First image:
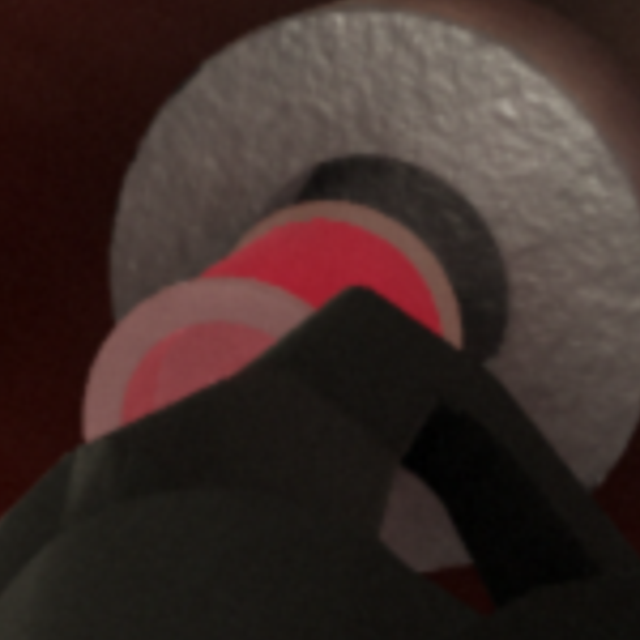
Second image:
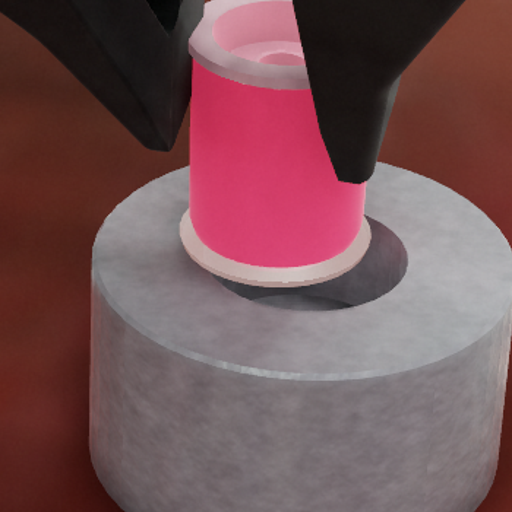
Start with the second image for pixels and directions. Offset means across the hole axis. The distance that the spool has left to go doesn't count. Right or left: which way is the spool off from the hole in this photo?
It's off to the left.

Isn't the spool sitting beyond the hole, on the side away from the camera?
Yes

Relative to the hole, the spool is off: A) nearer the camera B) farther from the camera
B
